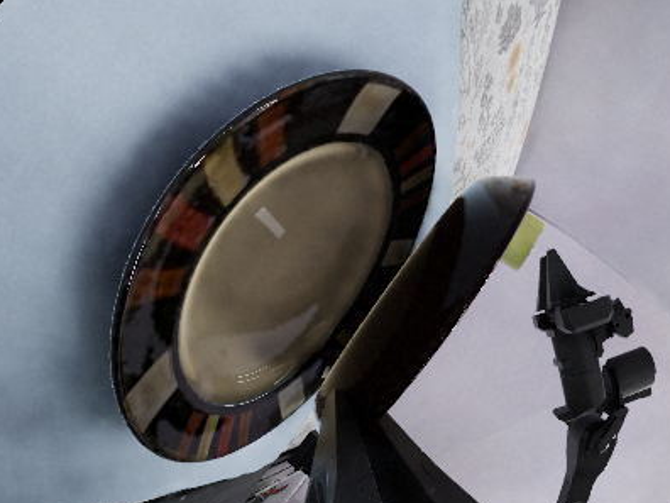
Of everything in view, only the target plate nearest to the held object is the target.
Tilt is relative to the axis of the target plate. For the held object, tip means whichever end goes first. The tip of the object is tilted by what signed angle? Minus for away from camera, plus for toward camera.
+12°

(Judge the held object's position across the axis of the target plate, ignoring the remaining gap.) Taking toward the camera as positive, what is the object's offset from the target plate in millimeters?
-30.4 mm

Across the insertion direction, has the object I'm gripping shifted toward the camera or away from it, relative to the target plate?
It has shifted away from the camera.

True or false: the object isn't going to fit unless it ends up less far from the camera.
True

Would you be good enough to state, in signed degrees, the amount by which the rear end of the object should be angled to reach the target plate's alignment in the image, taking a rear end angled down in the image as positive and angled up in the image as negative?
-2°

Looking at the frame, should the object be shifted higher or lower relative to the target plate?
Lower

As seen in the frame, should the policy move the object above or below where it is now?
Below
